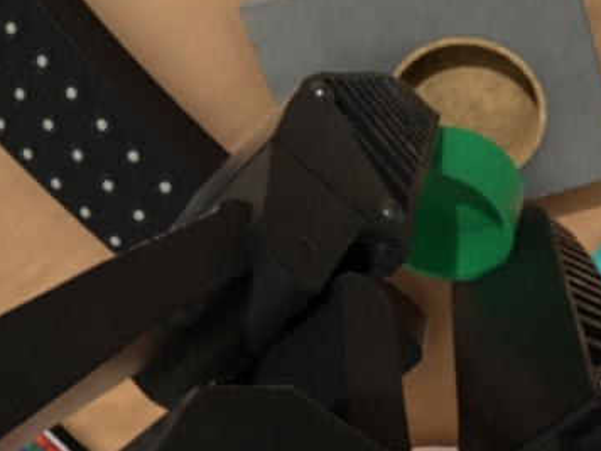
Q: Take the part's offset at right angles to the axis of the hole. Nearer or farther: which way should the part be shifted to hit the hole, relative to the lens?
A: Nearer
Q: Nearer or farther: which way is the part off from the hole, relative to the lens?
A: Farther
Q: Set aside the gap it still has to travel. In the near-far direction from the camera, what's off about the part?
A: It's too far from the camera.
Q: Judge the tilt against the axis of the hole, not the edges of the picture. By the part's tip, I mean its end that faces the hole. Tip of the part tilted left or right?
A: Right
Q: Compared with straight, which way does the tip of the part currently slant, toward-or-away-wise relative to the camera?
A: Toward the camera
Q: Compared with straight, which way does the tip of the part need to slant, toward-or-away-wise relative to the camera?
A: Away from the camera
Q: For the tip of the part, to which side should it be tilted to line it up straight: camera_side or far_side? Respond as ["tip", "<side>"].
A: ["tip", "far_side"]
